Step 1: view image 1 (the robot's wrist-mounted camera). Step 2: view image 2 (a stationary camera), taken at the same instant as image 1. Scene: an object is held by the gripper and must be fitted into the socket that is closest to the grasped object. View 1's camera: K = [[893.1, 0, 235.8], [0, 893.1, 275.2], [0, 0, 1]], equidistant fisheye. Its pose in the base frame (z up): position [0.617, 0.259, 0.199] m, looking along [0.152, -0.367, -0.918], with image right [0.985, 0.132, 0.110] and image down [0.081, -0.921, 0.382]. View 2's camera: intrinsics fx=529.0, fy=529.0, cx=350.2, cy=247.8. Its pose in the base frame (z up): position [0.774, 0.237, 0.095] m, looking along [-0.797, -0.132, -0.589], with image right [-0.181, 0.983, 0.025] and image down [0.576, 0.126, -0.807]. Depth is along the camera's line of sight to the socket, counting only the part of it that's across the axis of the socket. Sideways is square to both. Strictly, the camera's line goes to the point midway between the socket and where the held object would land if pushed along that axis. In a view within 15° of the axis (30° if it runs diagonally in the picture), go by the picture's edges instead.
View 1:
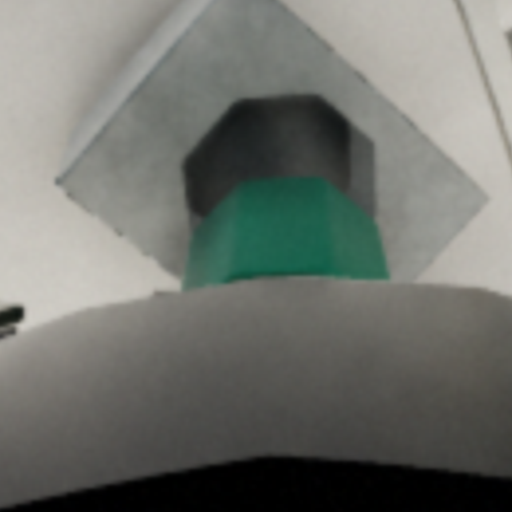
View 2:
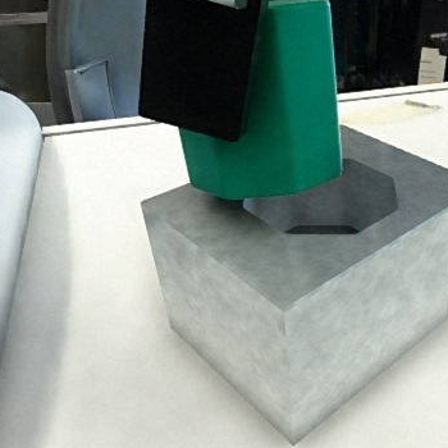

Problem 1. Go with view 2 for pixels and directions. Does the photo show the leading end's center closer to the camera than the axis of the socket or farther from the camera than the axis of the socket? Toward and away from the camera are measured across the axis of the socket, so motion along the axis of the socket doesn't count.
Farther

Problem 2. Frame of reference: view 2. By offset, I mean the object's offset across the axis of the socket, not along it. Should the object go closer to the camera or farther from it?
Closer

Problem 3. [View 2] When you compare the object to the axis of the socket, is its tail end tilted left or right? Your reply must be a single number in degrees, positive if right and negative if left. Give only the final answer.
-4

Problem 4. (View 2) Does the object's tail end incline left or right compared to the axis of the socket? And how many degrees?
Left, 4°

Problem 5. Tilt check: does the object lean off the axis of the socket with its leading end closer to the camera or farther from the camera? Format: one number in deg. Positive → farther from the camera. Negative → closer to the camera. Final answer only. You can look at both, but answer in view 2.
-9

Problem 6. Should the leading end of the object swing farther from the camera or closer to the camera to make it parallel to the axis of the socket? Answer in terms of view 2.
Farther

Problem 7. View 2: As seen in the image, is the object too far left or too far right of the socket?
Too far left

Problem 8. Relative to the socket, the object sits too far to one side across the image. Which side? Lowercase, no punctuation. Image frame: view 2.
left

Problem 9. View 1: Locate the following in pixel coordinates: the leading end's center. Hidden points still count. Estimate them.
(286, 262)

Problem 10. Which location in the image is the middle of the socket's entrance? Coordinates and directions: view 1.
(282, 191)

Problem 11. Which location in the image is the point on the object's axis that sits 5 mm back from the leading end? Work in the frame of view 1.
(286, 273)

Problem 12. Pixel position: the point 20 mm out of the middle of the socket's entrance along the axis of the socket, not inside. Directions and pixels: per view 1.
(299, 223)

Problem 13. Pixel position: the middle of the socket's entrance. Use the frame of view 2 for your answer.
(321, 191)

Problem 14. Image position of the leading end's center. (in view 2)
(269, 172)

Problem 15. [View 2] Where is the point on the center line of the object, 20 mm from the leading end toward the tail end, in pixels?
(257, 95)

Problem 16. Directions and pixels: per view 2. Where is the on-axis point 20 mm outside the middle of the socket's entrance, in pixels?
(320, 121)

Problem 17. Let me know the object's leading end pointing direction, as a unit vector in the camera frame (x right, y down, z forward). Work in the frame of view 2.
[0.07, 0.89, 0.46]

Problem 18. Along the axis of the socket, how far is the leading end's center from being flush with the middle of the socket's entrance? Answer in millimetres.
5 mm

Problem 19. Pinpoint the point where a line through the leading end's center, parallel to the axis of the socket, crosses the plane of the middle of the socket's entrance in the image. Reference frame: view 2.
(270, 190)

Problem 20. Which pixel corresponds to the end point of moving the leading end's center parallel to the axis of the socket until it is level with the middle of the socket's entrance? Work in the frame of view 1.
(282, 253)
